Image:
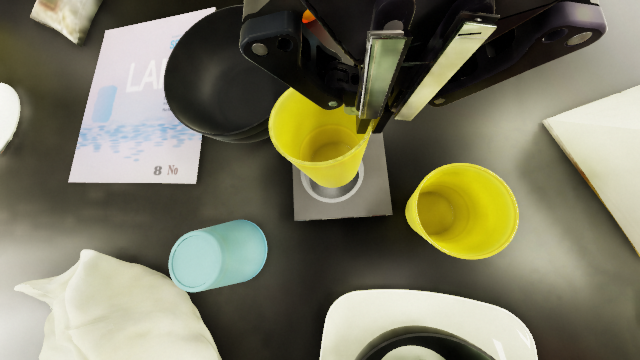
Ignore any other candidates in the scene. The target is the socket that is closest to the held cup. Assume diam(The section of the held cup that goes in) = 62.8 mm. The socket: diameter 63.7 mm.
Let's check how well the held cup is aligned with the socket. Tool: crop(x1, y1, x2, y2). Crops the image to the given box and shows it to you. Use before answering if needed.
crop(270, 100, 390, 220)
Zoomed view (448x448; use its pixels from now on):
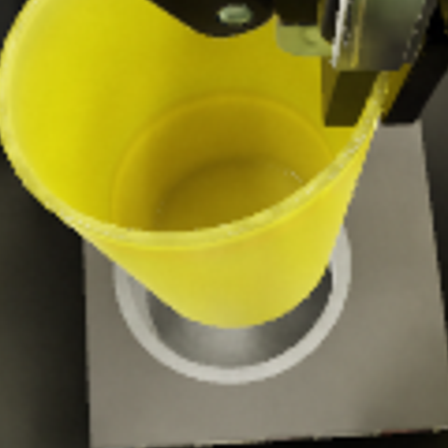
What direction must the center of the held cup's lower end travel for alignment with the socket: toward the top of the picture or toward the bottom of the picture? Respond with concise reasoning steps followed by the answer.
Bottom at (236, 239), socket at (229, 264)
Gap along the axis ≈ 14.1 mm
Pushed straight in, it lands at (240, 251)
Its miss has a component of 12.7 px toward the top of the picture
Scale that way ≈ 3.18 px/mm
Offset = 12.7 / 3.18 = 4.0 mm
Answer: down
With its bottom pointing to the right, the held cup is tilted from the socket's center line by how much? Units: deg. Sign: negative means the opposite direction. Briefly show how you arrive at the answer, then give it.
Bottom at (236, 239)
50 mm back along its center line: (209, 148)
If it were straight, that would be at (217, 181)
The difference has a component of 7.5 px to the left
At about 4.33 px/mm, that's 7.5 / 4.33 = 1.7 mm
Its tail end leans asin(1.7 / 50) = 2° that way, so its bottom points to the right
Answer: 2
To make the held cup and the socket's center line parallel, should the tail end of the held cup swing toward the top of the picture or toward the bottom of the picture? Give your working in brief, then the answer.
Bottom at (236, 239)
50 mm back along its center line: (209, 148)
If it were straight, that would be at (217, 181)
The difference has a component of 34.6 px toward the top of the picture
At about 4.13 px/mm, that's 34.6 / 4.13 = 8.4 mm
Its tail end leans asin(8.4 / 50) = 10° that way, so its bottom points toward the bottom of the picture
Answer: down
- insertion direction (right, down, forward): [0.15, 0.19, 0.97]
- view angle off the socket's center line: 14°
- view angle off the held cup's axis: 26°
